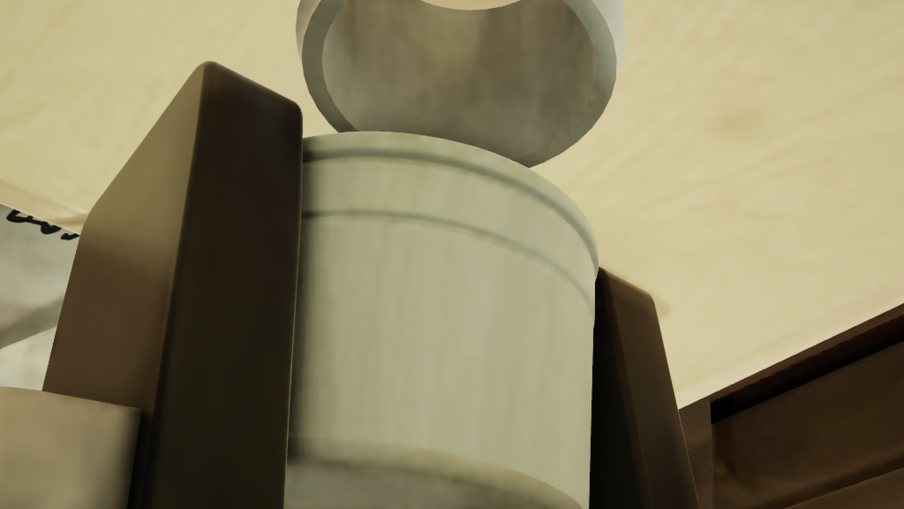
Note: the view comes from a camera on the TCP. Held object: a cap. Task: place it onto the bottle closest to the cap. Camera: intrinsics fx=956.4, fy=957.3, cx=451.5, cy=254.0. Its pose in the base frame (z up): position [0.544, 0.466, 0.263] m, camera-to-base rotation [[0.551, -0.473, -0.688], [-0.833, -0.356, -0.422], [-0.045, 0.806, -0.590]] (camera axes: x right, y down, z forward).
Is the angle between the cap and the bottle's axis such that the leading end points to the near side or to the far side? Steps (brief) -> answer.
If it were straight, the cap would be seen about 54° from end-on
It's seen about 60° from end-on
Its rear end leans 60 - 54 = 6° to the far side, so its leading end points to the near side
Answer: near side
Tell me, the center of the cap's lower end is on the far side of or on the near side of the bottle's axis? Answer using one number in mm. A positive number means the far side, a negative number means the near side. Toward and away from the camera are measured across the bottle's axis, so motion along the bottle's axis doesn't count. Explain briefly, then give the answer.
Leading end at (402, 248), bottle at (458, 76)
Gap along the axis ≈ 9.4 mm
Pushed straight on, it lands at (410, 163)
Its miss has a component of 90.4 px to the far side
Scale that way ≈ 8.31 px/mm
Offset = 90.4 / 8.31 = 10.9 mm
Answer: 10.9
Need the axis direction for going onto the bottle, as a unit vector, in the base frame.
[0.00, 0.00, -1.00]
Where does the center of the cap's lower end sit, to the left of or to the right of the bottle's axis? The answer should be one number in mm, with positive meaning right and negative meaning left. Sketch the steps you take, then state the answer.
Leading end at (402, 248), bottle at (458, 76)
Gap along the axis ≈ 9.4 mm
Pushed straight on, it lands at (410, 163)
Its miss has a component of 40.7 px left
Scale that way ≈ 11.85 px/mm
Offset = 40.7 / 11.85 = 3.4 mm
Answer: -3.4
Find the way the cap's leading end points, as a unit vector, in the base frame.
[0.10, 0.03, -0.99]
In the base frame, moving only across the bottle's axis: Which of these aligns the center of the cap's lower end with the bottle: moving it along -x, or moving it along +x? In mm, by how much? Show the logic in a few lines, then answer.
Move right ≈ 3.4 mm, along [0.49, -0.87, 0.00]
Move to the far side ≈ -10.9 mm, along [-0.87, -0.49, 0.00]
x: 3.4 × 0.49 + -10.9 × -0.87 = 11.1 mm
Answer: 11.1 mm +x
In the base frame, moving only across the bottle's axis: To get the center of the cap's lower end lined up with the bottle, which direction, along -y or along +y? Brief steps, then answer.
Move right ≈ 3.4 mm, along [0.49, -0.87, 0.00]
Move to the far side ≈ -10.9 mm, along [-0.87, -0.49, 0.00]
y: 3.4 × -0.87 + -10.9 × -0.49 = 2.4 mm
Answer: +y
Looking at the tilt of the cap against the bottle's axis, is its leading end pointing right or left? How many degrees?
1° right
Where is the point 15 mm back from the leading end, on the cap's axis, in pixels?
(382, 419)
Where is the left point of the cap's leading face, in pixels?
(209, 228)
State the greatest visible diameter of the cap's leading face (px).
393
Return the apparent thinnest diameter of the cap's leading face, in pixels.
200
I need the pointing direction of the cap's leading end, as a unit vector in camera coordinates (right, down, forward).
[0.08, -0.86, 0.50]
